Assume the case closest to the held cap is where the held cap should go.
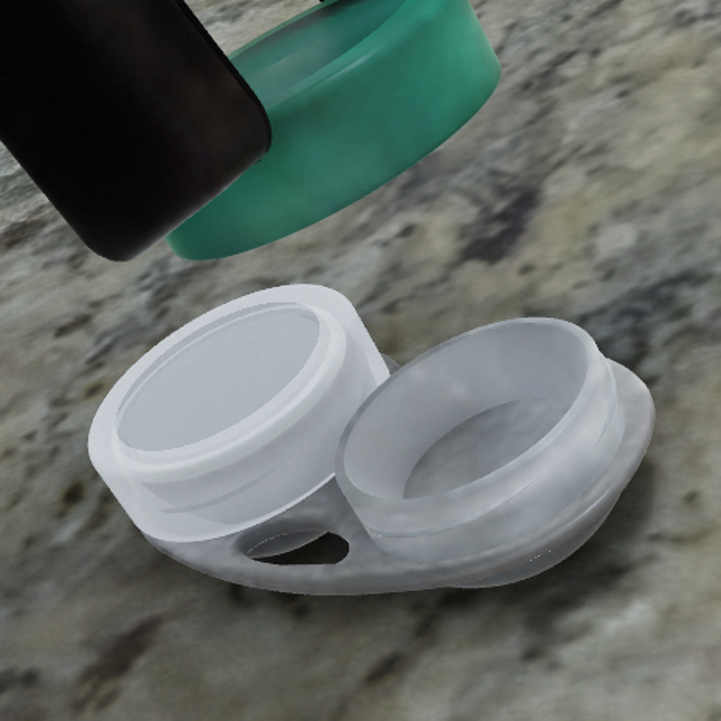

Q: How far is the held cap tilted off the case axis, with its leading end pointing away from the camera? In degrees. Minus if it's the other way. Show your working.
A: If it were straight, the held cap would be seen about 68° from end-on
It's seen about 77° from end-on
Its top leans 77 - 68 = 9° away from the camera, so its leading end points toward the camera
So: -9

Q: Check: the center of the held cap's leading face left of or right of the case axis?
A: right

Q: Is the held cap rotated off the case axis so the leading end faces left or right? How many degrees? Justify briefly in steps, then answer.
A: Leading end at [336, 158]
10 mm back along its center line: [274, 48]
If it were straight, that would be at [277, 52]
The difference has a component of 1.2 px left
At about 12.63 px/mm, that's 1.2 / 12.63 = 0.1 mm
Its top leans asin(0.1 / 10) = 1° that way, so its leading end points right
So: right, 1 degree

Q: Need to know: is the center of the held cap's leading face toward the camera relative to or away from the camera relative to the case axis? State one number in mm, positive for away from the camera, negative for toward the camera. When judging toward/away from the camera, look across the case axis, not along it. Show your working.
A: Leading end at [336, 158], case at [462, 407]
Gap along the axis ≈ 27.7 mm
Pushed straight on, it lands at [477, 417]
Its miss has a component of 15.9 px toward the camera
Scale that way ≈ 5.49 px/mm
Offset = 15.9 / 5.49 = 2.9 mm
So: -2.9

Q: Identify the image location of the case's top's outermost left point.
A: [333, 479]

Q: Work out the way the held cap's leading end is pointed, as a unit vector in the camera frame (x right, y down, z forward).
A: [0.45, 0.76, 0.46]

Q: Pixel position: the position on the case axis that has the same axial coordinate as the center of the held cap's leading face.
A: [321, 151]
